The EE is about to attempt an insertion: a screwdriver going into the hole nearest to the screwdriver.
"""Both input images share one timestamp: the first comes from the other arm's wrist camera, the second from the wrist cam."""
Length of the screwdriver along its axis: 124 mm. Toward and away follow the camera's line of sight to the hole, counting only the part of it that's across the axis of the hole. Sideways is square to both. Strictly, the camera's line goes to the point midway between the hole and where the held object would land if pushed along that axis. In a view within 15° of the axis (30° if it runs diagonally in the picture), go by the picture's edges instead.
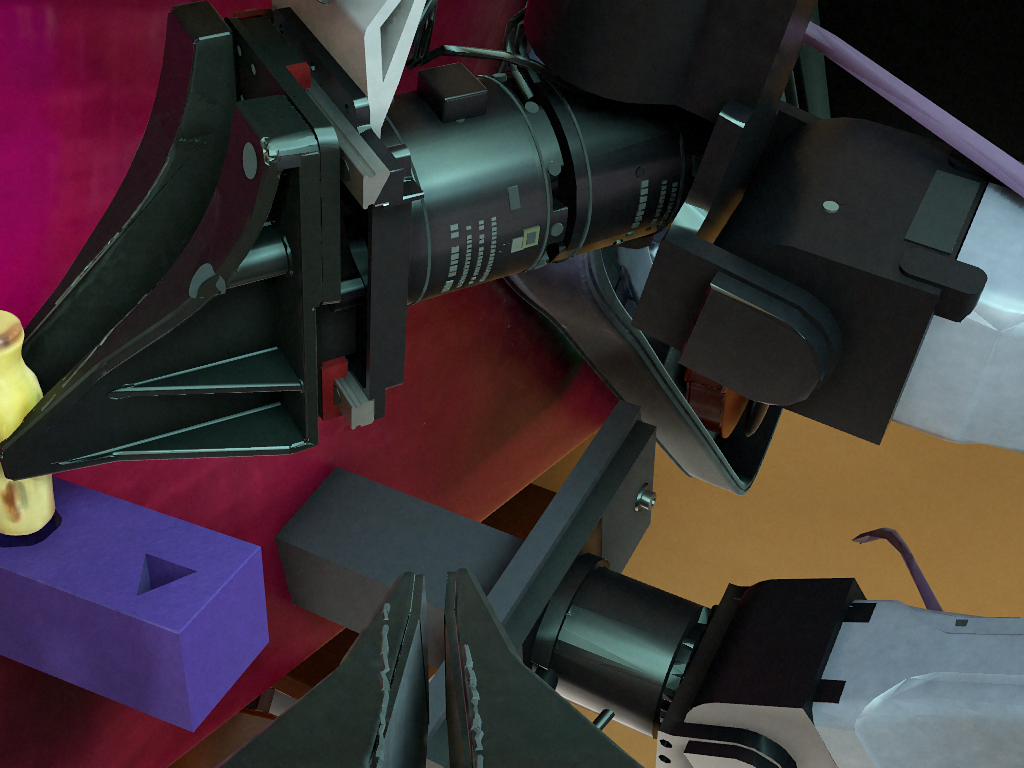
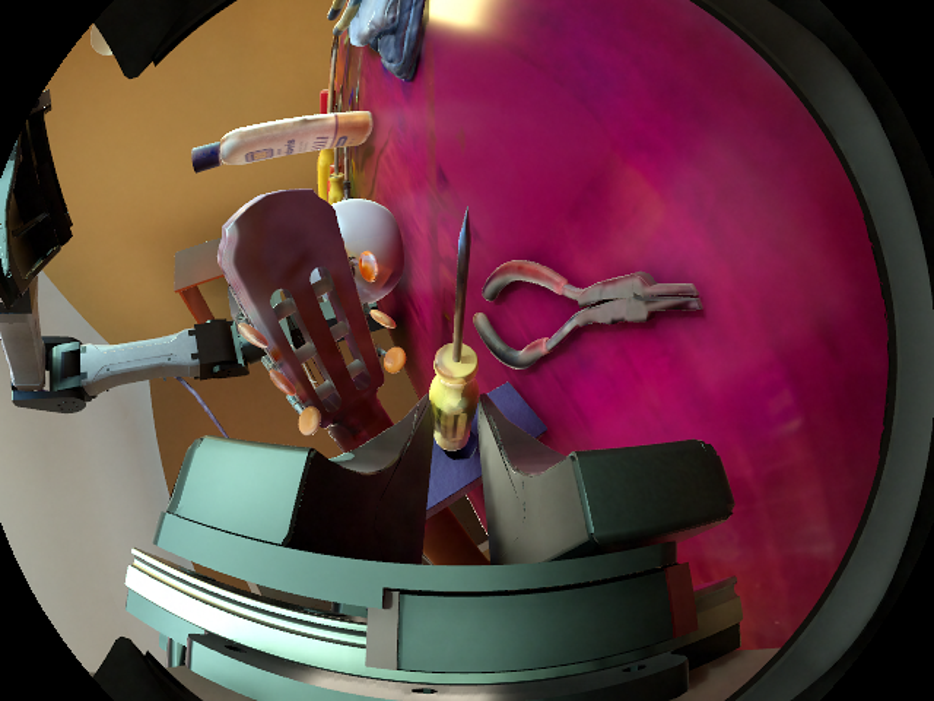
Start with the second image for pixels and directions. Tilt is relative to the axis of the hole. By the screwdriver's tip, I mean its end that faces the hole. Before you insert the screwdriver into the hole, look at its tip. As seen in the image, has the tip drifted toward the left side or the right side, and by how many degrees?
The right side, 7 degrees
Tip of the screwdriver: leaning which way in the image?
Right
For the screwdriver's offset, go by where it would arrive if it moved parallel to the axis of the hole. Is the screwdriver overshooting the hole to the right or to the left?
left
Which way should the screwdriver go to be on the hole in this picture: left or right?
right
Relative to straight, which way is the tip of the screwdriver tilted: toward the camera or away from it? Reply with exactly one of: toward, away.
away
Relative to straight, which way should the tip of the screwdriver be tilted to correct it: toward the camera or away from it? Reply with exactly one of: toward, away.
toward
